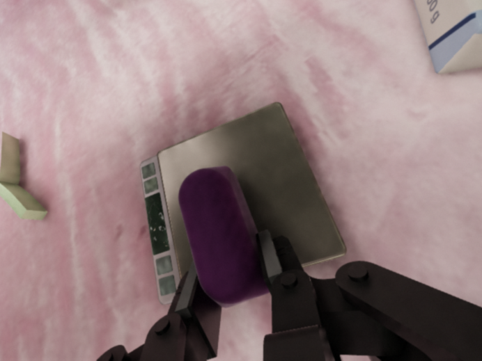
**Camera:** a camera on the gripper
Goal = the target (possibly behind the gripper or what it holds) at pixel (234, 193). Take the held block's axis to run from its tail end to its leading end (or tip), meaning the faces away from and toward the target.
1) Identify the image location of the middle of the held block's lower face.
(231, 230)
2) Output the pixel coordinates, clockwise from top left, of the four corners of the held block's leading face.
(193, 188), (234, 171), (277, 283), (227, 300)
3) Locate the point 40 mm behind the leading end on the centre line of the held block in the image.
(210, 229)
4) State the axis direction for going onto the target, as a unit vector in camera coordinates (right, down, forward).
[0.30, 0.29, 0.91]
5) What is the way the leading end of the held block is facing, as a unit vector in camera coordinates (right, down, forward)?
[0.25, 0.30, 0.92]
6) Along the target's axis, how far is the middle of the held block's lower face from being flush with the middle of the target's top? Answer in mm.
6.0 mm
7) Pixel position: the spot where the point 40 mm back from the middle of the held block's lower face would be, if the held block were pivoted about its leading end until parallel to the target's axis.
(205, 229)
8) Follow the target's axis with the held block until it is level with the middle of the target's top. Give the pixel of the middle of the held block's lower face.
(234, 231)
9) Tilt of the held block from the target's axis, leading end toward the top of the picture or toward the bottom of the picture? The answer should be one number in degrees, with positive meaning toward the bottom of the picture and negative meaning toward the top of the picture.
1
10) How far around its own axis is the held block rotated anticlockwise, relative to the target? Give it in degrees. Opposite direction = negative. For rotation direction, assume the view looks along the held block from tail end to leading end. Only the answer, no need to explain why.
3
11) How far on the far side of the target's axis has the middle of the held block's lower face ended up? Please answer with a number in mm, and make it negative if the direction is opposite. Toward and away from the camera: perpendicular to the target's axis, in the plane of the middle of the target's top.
-6.9
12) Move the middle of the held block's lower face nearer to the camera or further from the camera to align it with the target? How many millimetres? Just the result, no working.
further, 6.9 mm
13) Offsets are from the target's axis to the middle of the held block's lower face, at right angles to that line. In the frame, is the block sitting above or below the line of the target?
Below
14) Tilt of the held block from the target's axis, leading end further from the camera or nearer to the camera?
further
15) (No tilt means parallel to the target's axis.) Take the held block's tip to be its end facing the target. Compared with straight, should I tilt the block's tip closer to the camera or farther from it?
Closer to the camera.
